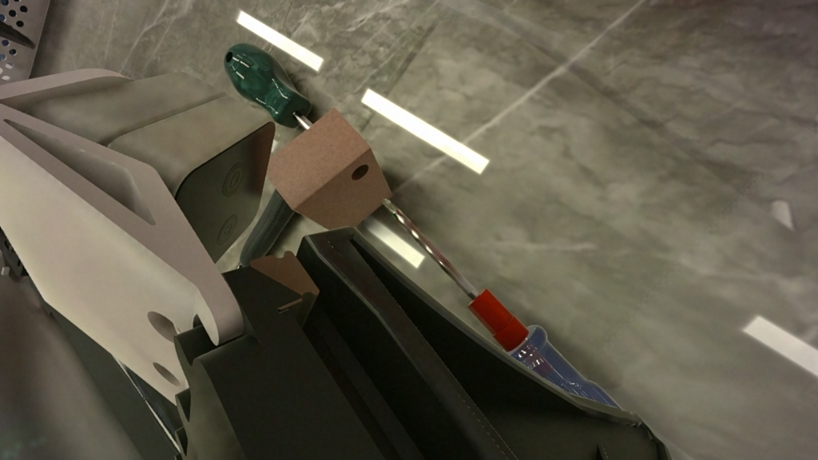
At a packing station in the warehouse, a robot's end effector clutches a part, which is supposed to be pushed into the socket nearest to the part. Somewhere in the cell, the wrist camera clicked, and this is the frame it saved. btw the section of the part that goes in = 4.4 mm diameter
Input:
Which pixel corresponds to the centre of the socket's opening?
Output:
(360, 172)

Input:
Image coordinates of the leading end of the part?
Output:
(382, 198)

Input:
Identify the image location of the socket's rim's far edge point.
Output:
(363, 176)

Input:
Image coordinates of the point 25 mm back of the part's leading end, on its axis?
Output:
(418, 236)

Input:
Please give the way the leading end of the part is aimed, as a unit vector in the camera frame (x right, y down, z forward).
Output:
[-0.66, -0.70, 0.27]

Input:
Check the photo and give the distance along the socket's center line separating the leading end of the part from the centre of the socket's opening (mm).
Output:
15.6

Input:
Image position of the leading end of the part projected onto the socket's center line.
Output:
(380, 196)

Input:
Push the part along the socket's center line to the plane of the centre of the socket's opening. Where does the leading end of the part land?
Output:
(362, 175)

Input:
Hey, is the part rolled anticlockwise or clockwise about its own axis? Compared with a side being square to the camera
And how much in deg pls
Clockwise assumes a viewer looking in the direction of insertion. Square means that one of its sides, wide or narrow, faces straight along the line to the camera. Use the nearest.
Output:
Can't tell exactly from this view: probably between 36° clockwise and 13° anticlockwise. I'd look again from closer, or from another side.

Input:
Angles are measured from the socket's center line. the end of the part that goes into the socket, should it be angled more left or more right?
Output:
right

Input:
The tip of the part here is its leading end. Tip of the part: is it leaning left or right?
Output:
Left.

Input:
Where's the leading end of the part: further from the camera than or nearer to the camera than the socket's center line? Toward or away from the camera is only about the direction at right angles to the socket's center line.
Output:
further

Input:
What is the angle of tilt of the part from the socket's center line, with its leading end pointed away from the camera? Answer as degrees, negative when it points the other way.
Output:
2

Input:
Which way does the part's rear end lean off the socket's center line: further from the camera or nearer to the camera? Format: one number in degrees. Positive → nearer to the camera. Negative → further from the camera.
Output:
2
